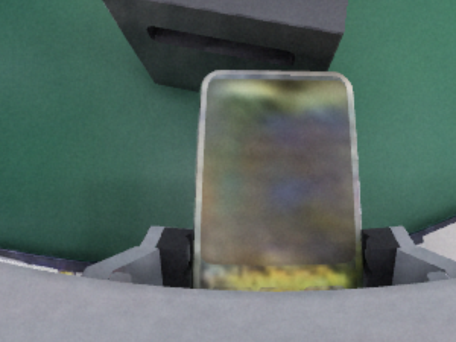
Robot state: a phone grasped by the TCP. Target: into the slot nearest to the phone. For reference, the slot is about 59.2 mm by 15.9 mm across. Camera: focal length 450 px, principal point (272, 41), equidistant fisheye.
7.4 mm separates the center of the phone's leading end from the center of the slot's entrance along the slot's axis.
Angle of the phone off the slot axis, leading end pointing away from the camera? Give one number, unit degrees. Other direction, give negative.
6
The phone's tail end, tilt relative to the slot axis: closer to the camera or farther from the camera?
closer
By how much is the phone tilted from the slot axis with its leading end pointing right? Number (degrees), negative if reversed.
-10
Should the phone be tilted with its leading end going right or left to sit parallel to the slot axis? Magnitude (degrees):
right, 10°
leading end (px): (276, 74)
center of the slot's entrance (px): (219, 46)
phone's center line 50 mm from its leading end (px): (277, 207)
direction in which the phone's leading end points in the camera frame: [0.00, -0.88, 0.47]
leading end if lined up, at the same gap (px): (215, 63)
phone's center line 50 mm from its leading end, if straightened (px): (251, 206)
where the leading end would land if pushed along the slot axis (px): (279, 56)
